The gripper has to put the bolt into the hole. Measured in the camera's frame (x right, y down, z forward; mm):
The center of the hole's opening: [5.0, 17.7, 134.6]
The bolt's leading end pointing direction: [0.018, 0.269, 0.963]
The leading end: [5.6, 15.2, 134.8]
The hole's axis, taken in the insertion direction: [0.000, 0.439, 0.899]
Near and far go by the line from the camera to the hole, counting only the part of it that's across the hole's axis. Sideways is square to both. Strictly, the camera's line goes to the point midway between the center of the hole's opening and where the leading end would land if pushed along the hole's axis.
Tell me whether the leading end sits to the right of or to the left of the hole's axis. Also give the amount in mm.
Right, 0.3 mm

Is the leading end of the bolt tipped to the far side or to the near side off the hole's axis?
Far side

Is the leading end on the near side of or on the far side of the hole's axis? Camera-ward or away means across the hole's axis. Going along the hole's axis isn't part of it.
Far side
